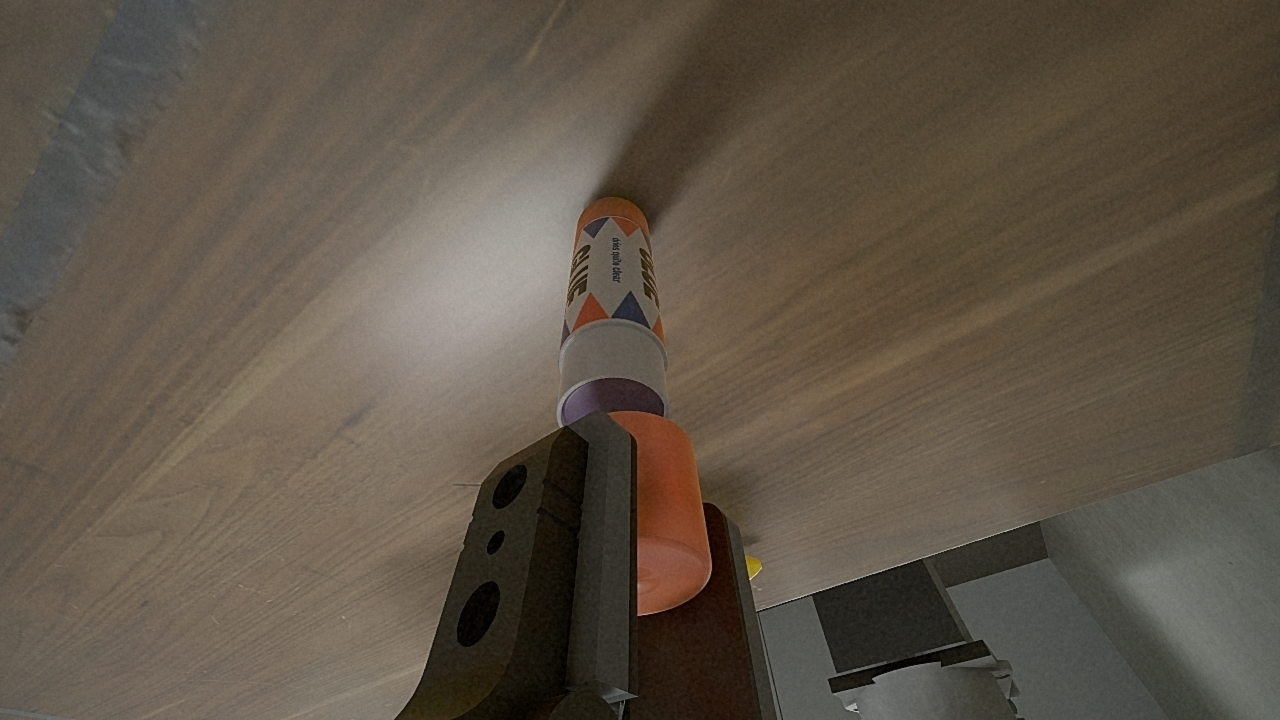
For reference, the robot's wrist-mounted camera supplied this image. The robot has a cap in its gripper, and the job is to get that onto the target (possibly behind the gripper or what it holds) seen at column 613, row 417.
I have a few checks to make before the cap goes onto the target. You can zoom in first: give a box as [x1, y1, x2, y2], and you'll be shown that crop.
[480, 290, 750, 560]
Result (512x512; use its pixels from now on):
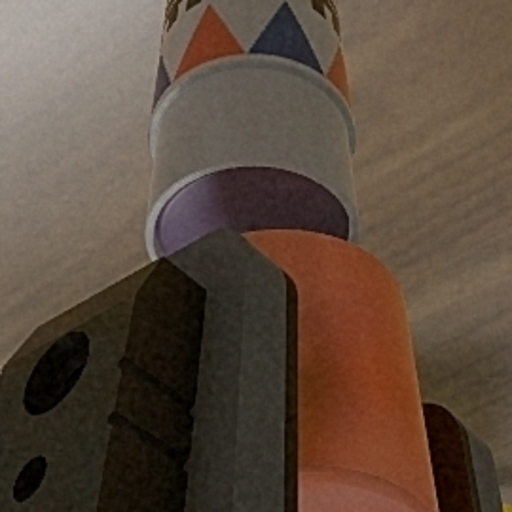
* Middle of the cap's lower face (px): [277, 321]
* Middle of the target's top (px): [253, 240]
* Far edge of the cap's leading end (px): [277, 398]
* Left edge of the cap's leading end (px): [147, 325]
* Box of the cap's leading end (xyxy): [148, 228, 405, 398]
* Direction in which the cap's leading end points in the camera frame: [-0.05, -0.61, 0.79]
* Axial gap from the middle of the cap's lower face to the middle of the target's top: 11 mm
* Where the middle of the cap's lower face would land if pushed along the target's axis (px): [275, 241]
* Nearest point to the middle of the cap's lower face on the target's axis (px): [253, 320]

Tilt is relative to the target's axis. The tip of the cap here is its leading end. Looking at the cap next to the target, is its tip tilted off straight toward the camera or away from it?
Its tip is tilted off away from the camera.

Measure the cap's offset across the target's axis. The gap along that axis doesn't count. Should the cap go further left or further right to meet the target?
left

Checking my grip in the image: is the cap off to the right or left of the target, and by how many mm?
Right, 3 mm
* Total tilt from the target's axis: 2°
